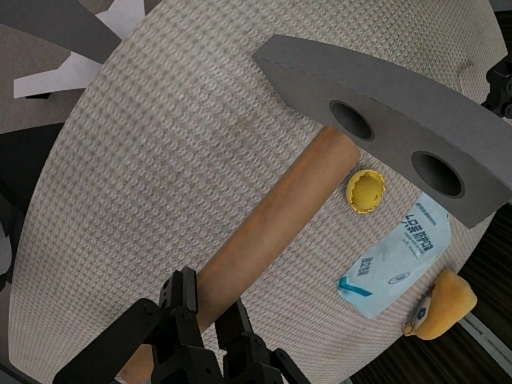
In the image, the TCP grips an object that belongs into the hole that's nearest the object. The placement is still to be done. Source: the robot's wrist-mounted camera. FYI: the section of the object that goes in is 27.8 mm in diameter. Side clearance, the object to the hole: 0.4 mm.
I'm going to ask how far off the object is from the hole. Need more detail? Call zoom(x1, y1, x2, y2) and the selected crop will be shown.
zoom(200, 80, 420, 300)
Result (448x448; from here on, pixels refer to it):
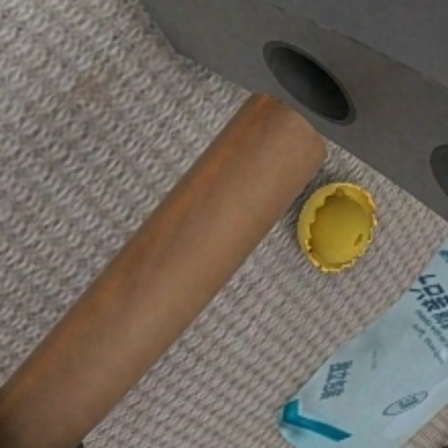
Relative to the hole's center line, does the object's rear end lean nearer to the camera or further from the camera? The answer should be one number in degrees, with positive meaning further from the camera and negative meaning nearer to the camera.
-2
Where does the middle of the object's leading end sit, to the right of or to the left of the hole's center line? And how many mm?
Right, 3.5 mm
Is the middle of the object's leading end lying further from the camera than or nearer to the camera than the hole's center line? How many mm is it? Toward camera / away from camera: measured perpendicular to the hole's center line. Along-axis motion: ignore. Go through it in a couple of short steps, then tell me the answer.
Leading end at (288, 127), hole at (308, 84)
Gap along the axis ≈ 13.5 mm
Pushed straight in, it lands at (316, 93)
Its miss has a component of 2.0 px further from the camera
Scale that way ≈ 1.31 px/mm
Offset = 2.0 / 1.31 = 1.5 mm
Answer: Further, 1.5 mm
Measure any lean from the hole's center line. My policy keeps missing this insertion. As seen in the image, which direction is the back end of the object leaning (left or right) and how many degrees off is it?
Right, 2 degrees
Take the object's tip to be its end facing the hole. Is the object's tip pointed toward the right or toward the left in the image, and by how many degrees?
Toward the left, 2°
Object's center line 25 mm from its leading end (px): (233, 194)
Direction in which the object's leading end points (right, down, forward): [0.64, -0.76, -0.06]
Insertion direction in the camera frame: [0.66, -0.74, -0.10]
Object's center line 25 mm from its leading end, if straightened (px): (231, 193)
